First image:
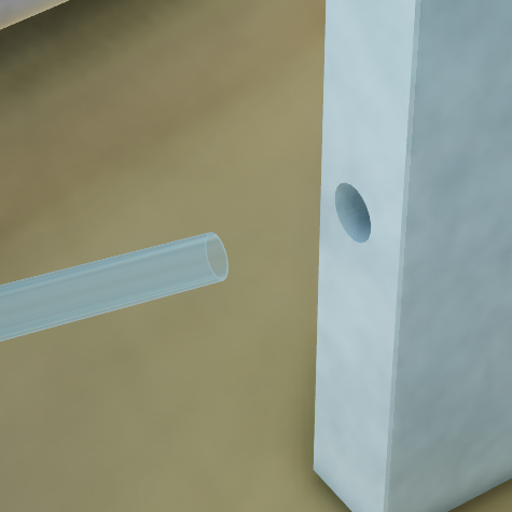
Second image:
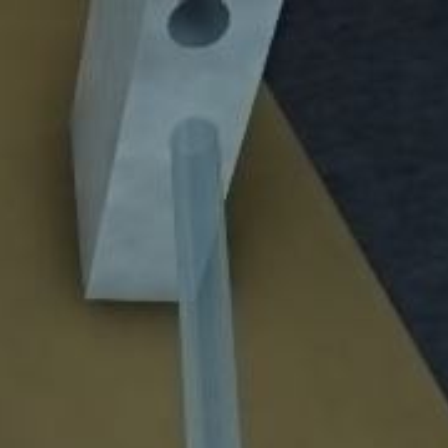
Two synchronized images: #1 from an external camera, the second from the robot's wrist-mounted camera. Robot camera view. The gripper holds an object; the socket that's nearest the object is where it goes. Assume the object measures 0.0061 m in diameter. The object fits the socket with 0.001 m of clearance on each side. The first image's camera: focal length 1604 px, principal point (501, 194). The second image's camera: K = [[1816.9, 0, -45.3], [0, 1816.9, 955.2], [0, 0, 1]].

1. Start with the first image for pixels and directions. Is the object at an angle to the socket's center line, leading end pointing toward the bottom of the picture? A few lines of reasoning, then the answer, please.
Leading end at (216, 256)
20 mm back along its center line: (60, 297)
If it were straight, that would be at (65, 313)
The difference has a component of 16.5 px toward the top of the picture
At about 8.66 px/mm, that's 16.5 / 8.66 = 1.9 mm
Its back end leans asin(1.9 / 20) = 5° that way, so its leading end points toward the bottom of the picture
=> Yes

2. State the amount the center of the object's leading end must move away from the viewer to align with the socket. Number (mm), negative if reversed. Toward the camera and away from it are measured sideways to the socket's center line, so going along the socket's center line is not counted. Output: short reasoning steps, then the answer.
The first image: leading end at (216, 256), socket at (352, 213)
The second image: leading end at (194, 136), socket at (198, 22)
Let g be the gap along the axis, d the offset away from the first image's camera, and s the offset downward in the first image
s ≈ -0.9 mm
In the first image it looks 17.4 mm out along the axis: 0.88 g + 0.47 d = 17.4
In the second image it looks -2.1 mm across the axis (right is positive): -0.91 d + 0.43 s = -2.1
Solving: g = 18.8 mm, d = 1.9 mm
=> -1.9

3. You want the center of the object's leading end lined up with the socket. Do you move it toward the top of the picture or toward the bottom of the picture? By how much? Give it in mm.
Down, 0.9 mm
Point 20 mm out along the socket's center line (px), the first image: (215, 264)
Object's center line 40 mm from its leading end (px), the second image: (209, 376)
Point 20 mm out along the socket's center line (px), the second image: (211, 140)
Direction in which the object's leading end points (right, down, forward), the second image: [0.01, -0.90, 0.43]
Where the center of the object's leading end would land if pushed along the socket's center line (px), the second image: (182, 25)
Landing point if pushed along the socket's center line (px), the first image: (343, 208)
